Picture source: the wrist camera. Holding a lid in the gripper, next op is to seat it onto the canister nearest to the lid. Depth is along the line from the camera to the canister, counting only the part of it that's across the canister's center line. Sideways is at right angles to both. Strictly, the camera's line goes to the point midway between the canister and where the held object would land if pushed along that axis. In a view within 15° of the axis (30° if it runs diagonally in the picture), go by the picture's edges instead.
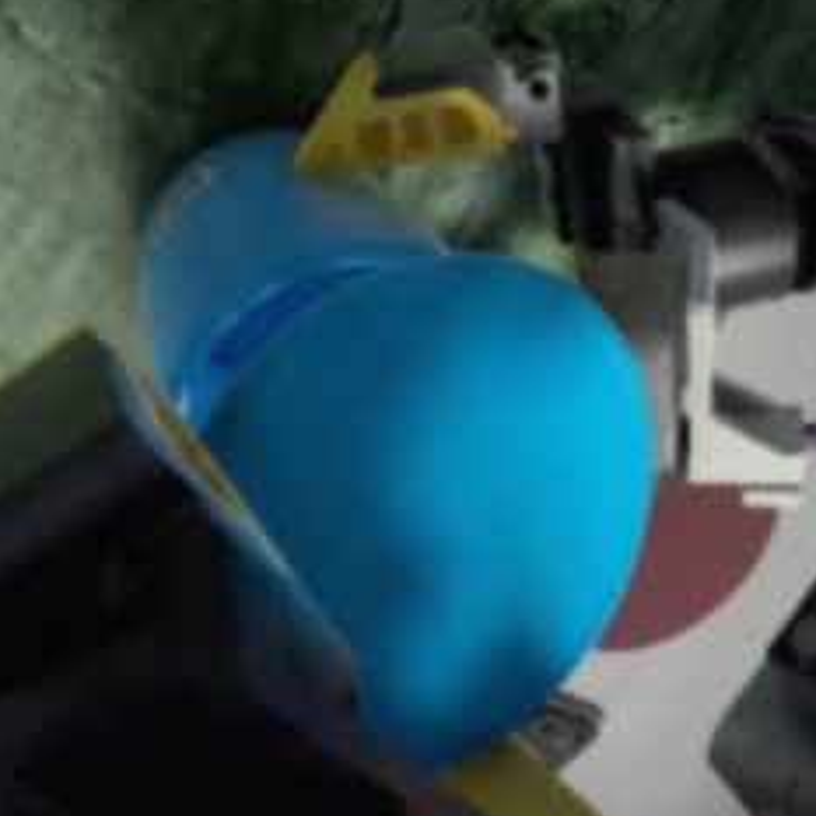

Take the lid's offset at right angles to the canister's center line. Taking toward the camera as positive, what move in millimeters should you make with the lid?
-20.1 mm

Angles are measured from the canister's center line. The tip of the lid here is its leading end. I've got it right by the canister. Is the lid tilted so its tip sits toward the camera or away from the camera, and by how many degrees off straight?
Tip away from the camera, 6.2°

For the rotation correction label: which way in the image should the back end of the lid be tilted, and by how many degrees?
Left, 18.3°
